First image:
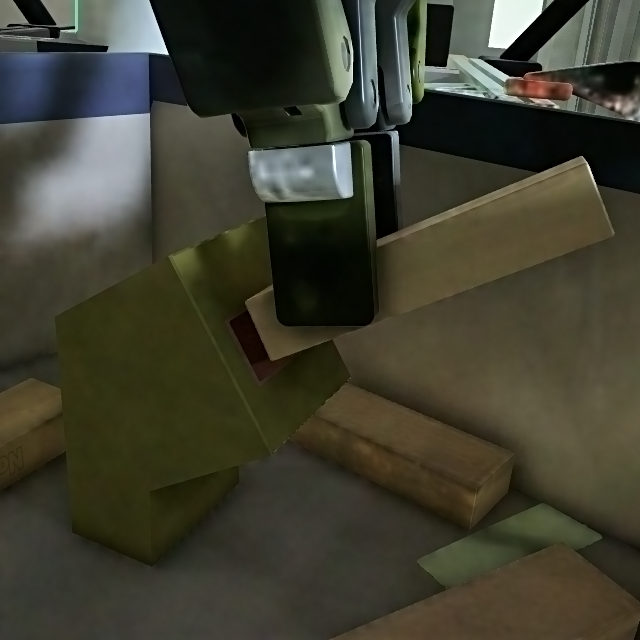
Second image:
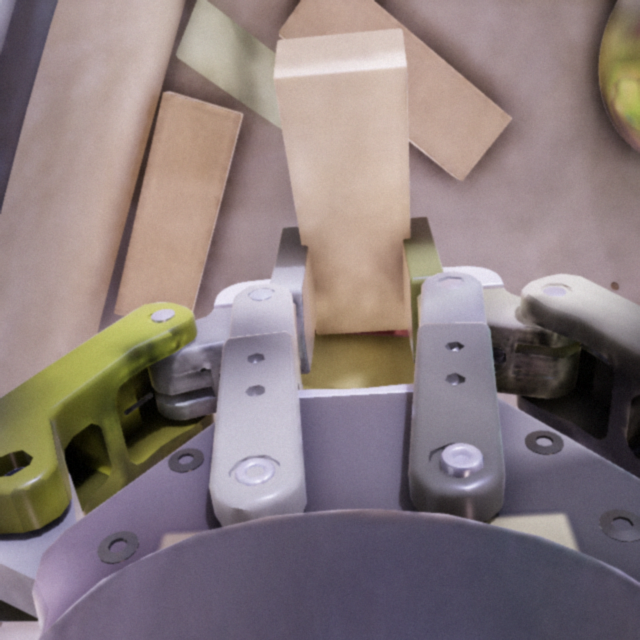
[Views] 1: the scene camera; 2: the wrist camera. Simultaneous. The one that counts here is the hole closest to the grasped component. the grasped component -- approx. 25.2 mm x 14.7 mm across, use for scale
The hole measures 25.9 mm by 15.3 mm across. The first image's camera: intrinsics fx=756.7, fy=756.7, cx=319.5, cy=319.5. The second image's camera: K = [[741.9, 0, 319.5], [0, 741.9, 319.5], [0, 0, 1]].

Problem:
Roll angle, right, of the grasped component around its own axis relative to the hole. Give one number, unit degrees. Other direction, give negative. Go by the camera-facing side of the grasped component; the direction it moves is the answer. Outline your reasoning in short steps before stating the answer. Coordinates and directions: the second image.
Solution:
Across its leading end, its midline runs from (316, 315) to (410, 309)
Matched to the hole, that would run from (316, 315) to (410, 308)
So it's rolled about 1° left
Answer: -1
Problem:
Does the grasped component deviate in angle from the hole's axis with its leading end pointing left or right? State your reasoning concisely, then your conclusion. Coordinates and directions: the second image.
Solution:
Leading end at (363, 312)
50 mm back along its center line: (349, 159)
If it were straight, that would be at (395, 165)
The difference has a component of 46.4 px left
At about 4.59 px/mm, that's 46.4 / 4.59 = 10.1 mm
Its rear end leans asin(10.1 / 50) = 12° that way, so its leading end points right
Answer: right
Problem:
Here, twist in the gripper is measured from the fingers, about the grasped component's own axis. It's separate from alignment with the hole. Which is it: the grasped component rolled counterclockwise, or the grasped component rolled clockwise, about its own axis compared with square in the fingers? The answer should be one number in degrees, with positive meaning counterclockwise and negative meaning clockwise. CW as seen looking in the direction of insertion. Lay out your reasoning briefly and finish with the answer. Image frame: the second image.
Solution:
Across its leading end, its midline runs from (316, 315) to (410, 309)
Square in the fingers, that would run from (316, 315) to (410, 308)
So it's rolled about 1° clockwise
Answer: -1
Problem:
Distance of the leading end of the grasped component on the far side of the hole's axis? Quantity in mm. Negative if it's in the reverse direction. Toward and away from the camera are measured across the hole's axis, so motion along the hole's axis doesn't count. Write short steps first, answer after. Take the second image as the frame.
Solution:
The second image: leading end at (363, 312), hole at (361, 310)
The first image: leading end at (276, 317), hole at (272, 332)
Let g be the gap along the axis, d the offset away from the second image's camera, and s the offset to the right in the second image
s ≈ 0.6 mm
In the second image it looks -0.3 mm out along the axis: 0.65 g + 0.76 d = -0.3
In the first image it looks -2.8 mm across the axis (down is positive): 1.0 d - 0.07 s = -2.8
Solving: g = 2.8 mm, d = -2.8 mm
Answer: -2.8
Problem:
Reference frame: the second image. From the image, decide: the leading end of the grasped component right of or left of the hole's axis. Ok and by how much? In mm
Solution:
right, 0.6 mm
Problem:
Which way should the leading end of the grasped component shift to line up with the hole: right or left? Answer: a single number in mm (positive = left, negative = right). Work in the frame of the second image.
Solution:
0.6
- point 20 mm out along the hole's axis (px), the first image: (339, 304)
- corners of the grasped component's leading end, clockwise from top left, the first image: (243, 301), (281, 278), (304, 331), (270, 362)
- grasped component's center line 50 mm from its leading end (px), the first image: (477, 239)
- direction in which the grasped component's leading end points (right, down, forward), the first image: [-0.87, 0.33, 0.36]
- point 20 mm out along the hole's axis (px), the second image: (372, 260)
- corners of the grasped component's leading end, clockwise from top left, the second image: (317, 295), (408, 289), (412, 330), (316, 335)
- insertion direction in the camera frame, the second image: [-0.09, 0.63, 0.77]
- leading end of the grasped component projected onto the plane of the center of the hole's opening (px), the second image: (362, 318)
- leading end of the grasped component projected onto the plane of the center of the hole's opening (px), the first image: (267, 321)
